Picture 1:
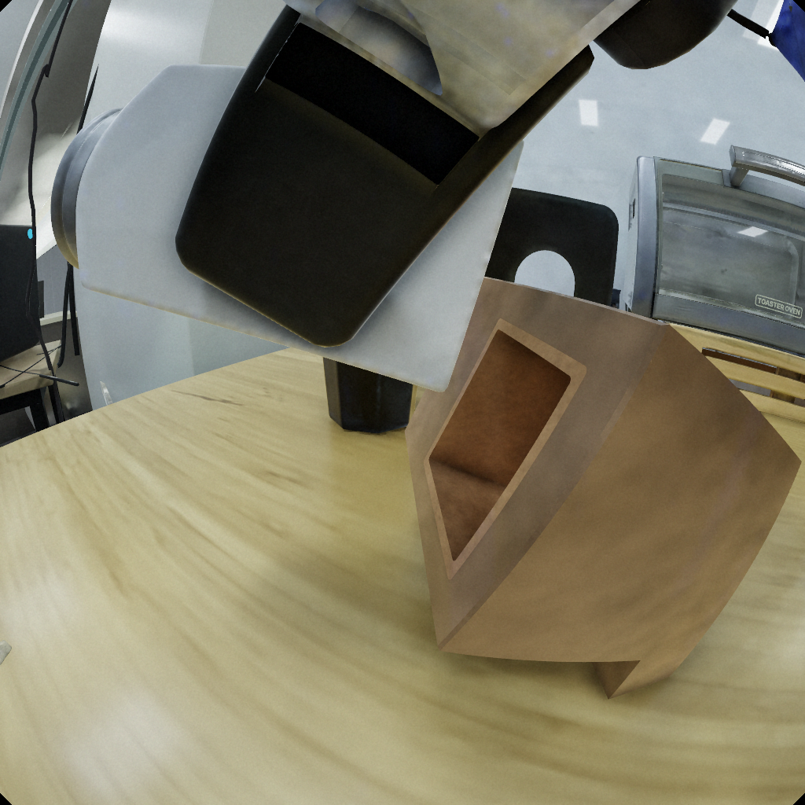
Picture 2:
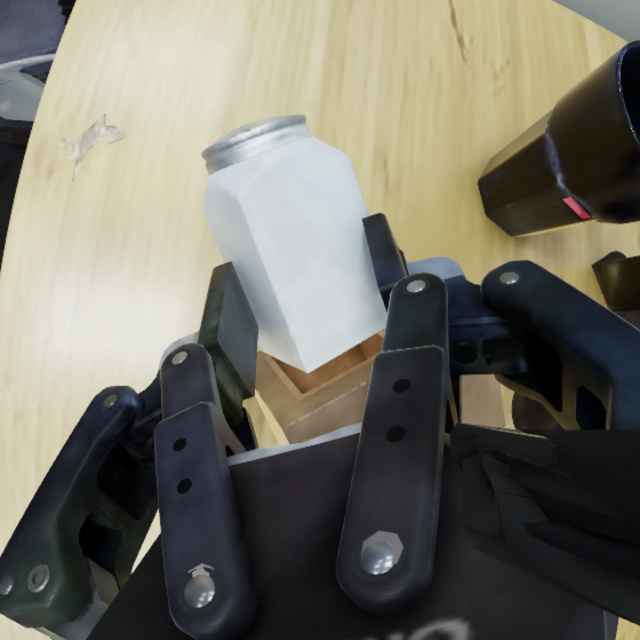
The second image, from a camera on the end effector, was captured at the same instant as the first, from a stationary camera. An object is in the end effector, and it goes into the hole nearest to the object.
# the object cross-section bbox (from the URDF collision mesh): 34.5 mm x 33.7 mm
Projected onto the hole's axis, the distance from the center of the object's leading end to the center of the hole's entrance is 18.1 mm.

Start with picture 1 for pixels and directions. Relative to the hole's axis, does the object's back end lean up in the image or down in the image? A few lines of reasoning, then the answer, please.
Leading end at (458, 273)
50 mm back along its center line: (172, 198)
If it were straight, that would be at (178, 164)
The difference has a component of 32.0 px down in the image
At about 5.92 px/mm, that's 32.0 / 5.92 = 5.4 mm
Its back end leans asin(5.4 / 50) = 6° that way, so its leading end points up in the image
Final answer: down
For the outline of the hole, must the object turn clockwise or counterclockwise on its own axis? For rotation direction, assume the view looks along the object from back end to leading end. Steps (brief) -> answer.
Across its leading end, its midline runs from (425, 375) to (488, 181)
Matched to the hole, that would run from (423, 371) to (493, 177)
So it's rolled about 9° counterclockwise
Final answer: clockwise
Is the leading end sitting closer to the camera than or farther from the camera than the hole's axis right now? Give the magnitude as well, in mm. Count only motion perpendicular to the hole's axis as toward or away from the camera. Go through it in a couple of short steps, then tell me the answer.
Picture 1: leading end at (458, 273), hole at (481, 430)
Picture 2: leading end at (328, 336), hole at (328, 350)
Let g be the gap along the axis, d the offset away from picture 1's camera, and s the offset downward in picture 1
s ≈ -22.7 mm
In picture 1 it looks 12.0 mm out along the axis: 0.91 g + 0.4 d + 0.07 s = 12.0
In picture 2 it looks 1.7 mm across the axis (right is positive): 0.93 d - 0.37 s = 1.7
Solving: g = 18.1 mm, d = -7.2 mm
Final answer: closer, 7.2 mm
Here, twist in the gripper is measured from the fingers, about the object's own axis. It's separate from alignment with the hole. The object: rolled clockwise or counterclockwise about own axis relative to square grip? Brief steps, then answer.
Across its leading end, its midline runs from (425, 375) to (488, 181)
Square in the fingers, that would run from (423, 353) to (502, 176)
So it's rolled about 34° counterclockwise
Final answer: counterclockwise
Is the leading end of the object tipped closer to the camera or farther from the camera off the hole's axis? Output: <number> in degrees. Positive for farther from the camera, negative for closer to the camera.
-3
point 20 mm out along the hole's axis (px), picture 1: (384, 389)
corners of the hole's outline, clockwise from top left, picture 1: (497, 328), (572, 377), (453, 563), (428, 458)
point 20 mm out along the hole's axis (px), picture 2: (310, 304)
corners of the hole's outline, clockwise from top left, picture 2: (270, 356), (349, 315), (393, 344), (302, 394)
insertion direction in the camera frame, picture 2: [0.32, 0.82, 0.47]
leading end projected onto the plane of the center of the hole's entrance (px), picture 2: (345, 381)
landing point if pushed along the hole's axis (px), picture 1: (551, 323)
